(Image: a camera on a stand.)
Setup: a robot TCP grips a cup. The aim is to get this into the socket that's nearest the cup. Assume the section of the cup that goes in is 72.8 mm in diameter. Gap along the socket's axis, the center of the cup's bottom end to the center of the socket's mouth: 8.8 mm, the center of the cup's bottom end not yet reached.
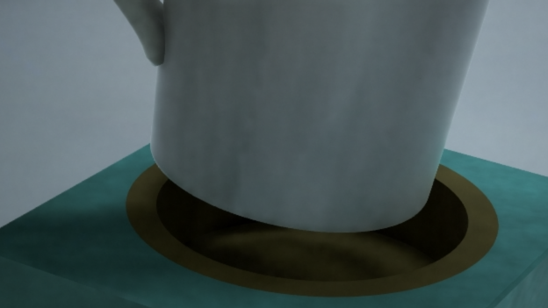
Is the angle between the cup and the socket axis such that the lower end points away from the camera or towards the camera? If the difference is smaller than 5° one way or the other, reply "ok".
ok

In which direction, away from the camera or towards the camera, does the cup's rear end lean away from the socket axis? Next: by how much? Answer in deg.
1° away

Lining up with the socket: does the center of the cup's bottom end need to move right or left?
right

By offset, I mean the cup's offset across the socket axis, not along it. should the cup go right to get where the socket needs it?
yes

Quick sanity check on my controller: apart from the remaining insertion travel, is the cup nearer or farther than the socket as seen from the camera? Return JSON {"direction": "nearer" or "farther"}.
{"direction": "farther"}

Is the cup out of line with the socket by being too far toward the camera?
No

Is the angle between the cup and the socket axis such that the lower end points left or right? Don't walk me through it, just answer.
left
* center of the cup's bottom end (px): [289, 169]
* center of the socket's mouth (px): [312, 207]
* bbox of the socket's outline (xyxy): [156, 145, 467, 281]
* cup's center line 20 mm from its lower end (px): [304, 95]
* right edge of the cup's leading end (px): [427, 194]
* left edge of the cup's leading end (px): [149, 143]
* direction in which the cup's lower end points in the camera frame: [-0.19, 0.90, 0.40]
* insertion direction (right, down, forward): [-0.07, 0.90, 0.42]
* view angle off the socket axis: 64°
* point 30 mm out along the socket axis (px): [320, 96]
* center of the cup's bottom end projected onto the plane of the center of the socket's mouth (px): [287, 201]
